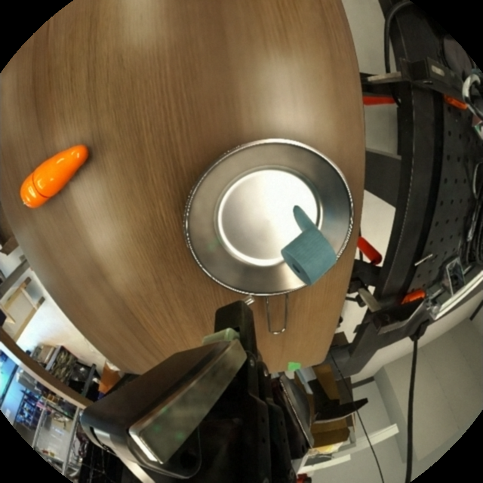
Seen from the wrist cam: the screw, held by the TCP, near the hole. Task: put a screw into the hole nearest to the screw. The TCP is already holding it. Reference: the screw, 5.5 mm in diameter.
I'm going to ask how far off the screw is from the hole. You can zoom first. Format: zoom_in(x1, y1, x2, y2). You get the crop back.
zoom_in(220, 220, 320, 320)
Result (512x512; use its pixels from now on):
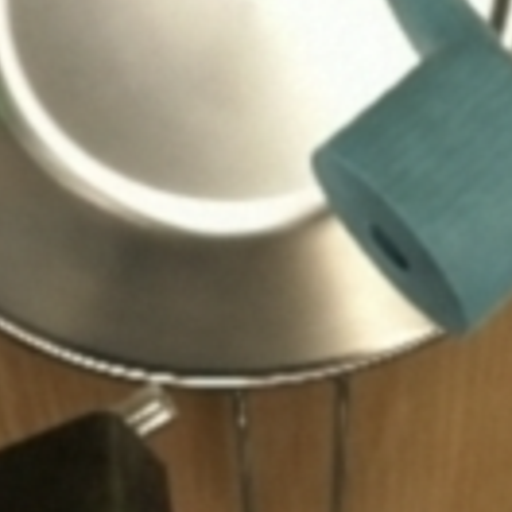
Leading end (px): [165, 400]
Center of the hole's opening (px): [387, 246]
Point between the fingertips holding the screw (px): [82, 454]
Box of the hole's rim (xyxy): [365, 220, 409, 271]
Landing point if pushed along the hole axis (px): [377, 226]
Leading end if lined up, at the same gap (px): [179, 416]
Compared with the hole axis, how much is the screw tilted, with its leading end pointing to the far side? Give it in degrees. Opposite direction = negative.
-7
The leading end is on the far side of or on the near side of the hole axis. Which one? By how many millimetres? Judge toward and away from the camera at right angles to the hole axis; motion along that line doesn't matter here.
Hard to tell from this view: somewhere between 10.0 mm to the near side and 0.0 mm. A closer look or another angle would help.
